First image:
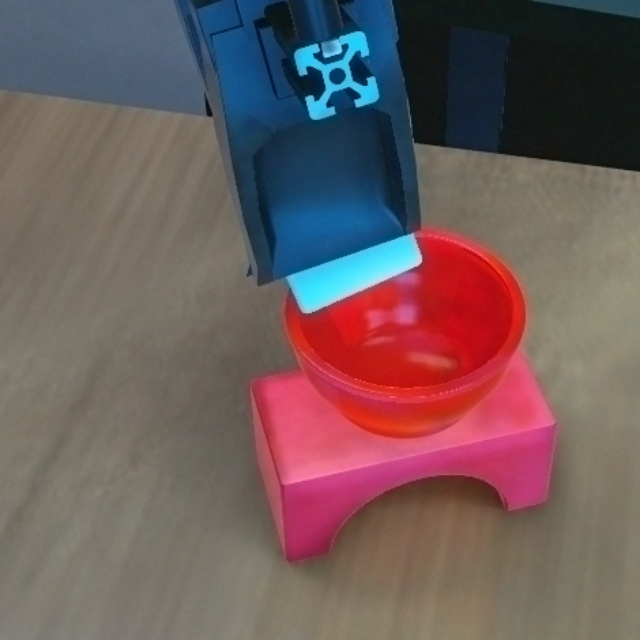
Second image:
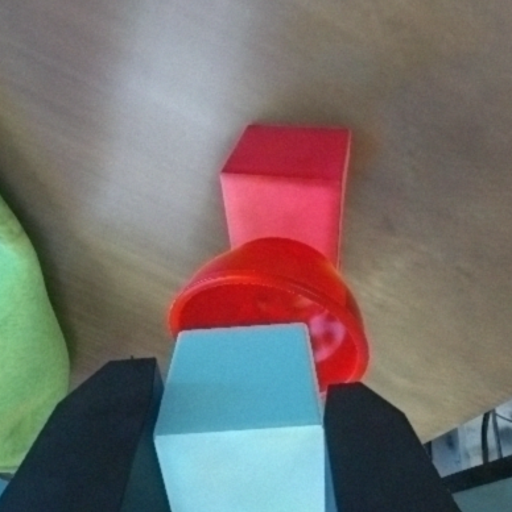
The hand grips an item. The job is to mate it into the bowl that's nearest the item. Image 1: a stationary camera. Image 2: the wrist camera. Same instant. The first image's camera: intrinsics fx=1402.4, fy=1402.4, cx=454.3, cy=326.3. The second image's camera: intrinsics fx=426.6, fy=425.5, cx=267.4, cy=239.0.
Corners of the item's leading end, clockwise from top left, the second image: (178, 327), (306, 319), (309, 415), (196, 423)
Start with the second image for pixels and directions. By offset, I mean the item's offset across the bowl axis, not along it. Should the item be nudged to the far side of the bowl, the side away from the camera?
Yes
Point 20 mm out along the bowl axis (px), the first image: (407, 230)
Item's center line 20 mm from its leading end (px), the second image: (246, 469)
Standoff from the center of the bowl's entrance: 0.0138 m
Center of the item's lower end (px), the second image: (248, 374)
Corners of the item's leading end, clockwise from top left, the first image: (279, 260), (392, 211), (425, 264), (304, 317)
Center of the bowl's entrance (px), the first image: (405, 306)
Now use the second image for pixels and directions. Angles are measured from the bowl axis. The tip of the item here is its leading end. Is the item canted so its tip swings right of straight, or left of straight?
Left
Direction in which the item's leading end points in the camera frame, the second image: [-0.03, -0.42, 0.91]
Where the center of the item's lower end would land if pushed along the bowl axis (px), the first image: (350, 314)
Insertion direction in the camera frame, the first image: [-0.04, 0.70, 0.72]
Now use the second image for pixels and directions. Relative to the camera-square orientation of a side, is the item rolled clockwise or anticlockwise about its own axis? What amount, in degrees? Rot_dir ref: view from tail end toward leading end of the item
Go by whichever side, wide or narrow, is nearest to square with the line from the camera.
Anticlockwise, 5 degrees
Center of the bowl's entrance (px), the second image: (264, 348)
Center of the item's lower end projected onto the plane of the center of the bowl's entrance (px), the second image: (264, 318)
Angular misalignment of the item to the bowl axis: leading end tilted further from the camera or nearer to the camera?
Further
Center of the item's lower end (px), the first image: (350, 262)
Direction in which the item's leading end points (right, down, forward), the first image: [0.29, 0.77, 0.56]
